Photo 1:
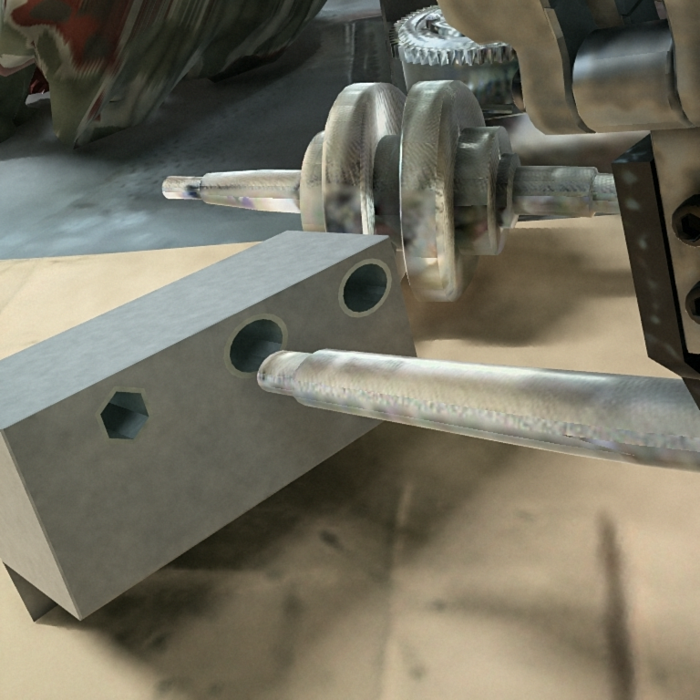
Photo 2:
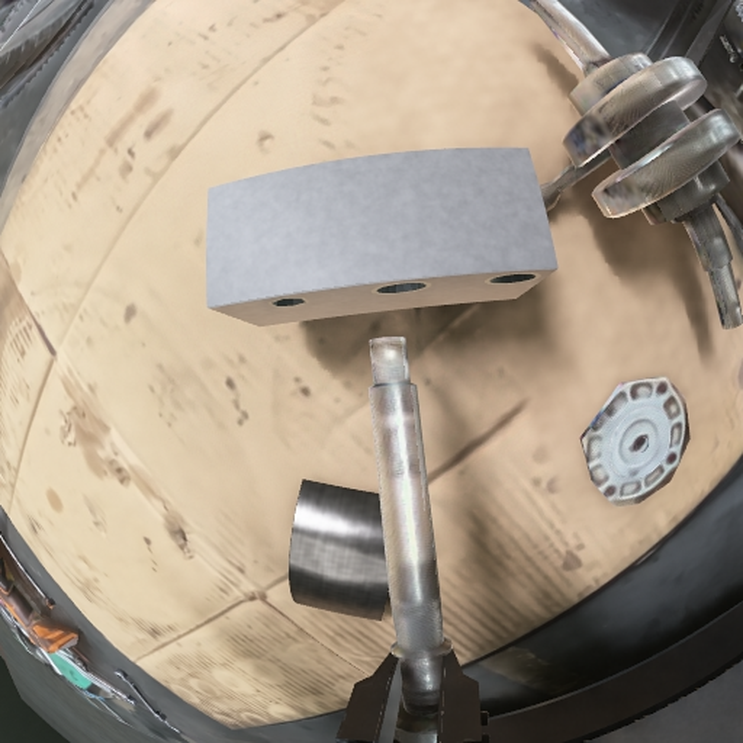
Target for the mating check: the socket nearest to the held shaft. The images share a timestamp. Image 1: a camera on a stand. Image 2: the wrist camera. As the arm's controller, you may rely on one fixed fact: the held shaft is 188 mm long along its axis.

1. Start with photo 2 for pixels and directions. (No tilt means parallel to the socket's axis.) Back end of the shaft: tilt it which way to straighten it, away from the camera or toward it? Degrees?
Away from the camera, 4°
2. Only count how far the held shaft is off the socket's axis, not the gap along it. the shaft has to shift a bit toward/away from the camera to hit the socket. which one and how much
toward, 1.4 mm
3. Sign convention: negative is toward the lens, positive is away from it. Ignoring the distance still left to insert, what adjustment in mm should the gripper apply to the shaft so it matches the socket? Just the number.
-1.4
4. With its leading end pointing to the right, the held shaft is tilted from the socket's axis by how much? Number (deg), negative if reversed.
0
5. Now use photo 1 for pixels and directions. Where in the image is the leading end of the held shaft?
(277, 370)
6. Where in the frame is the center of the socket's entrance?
(256, 345)
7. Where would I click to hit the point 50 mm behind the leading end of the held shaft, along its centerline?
(426, 391)
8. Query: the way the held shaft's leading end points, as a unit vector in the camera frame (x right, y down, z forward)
[-0.65, -0.06, 0.76]
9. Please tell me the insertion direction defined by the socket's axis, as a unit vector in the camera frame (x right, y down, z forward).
[-0.66, -0.13, 0.74]
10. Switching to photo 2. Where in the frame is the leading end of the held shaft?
(387, 338)
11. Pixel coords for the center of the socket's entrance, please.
(401, 288)
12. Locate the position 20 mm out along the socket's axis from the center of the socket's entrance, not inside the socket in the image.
(408, 346)
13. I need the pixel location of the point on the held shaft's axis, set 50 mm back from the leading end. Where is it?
(402, 485)
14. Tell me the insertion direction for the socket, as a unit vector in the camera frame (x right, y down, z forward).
[-0.10, -0.99, 0.03]
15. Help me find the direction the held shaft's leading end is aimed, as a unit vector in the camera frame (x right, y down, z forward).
[-0.10, -0.99, 0.09]
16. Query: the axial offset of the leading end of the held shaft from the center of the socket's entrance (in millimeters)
16.6 mm
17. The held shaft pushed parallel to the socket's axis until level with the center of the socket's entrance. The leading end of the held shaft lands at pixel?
(382, 291)
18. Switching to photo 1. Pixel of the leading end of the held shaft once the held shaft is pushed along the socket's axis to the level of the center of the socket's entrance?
(237, 361)
